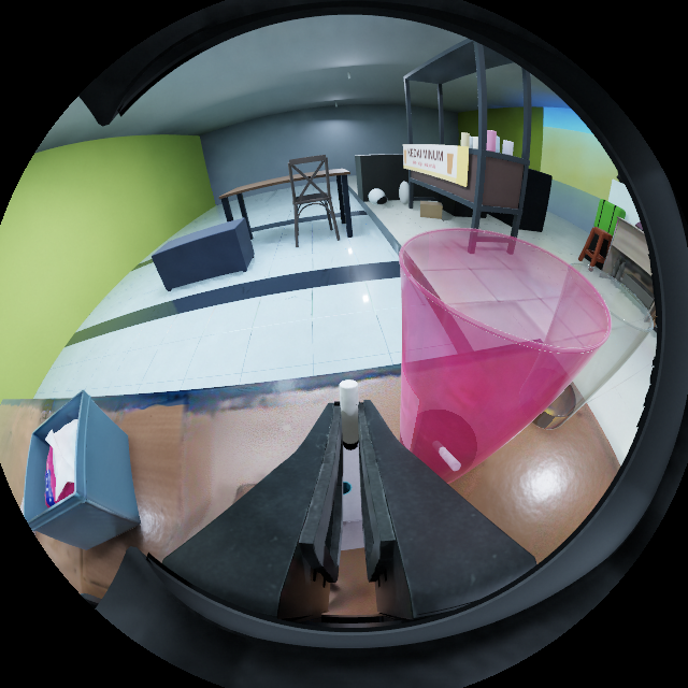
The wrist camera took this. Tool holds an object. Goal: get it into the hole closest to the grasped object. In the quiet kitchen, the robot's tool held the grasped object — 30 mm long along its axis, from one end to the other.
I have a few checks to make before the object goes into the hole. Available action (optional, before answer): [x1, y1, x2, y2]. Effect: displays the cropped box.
[240, 370, 440, 570]
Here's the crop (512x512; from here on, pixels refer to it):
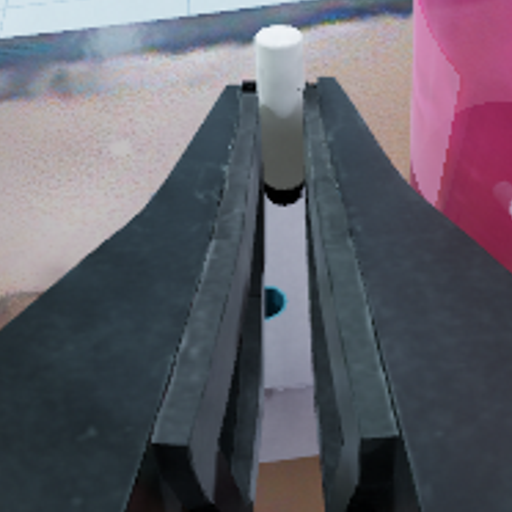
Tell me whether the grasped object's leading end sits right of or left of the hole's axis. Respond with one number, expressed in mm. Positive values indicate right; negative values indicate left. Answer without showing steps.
4.2
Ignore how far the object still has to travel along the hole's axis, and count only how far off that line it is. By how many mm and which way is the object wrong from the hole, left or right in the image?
4.2 mm right
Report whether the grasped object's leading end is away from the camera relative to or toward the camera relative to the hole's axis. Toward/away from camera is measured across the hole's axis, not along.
toward
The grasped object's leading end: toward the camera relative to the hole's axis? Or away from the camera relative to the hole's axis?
toward
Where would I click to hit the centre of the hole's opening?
(263, 302)
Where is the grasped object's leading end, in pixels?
(283, 201)
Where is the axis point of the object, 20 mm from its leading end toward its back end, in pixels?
(280, 98)
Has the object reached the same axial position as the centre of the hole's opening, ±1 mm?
no
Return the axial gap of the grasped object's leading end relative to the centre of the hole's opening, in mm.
32.2 mm
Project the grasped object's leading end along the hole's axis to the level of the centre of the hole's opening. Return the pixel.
(286, 325)
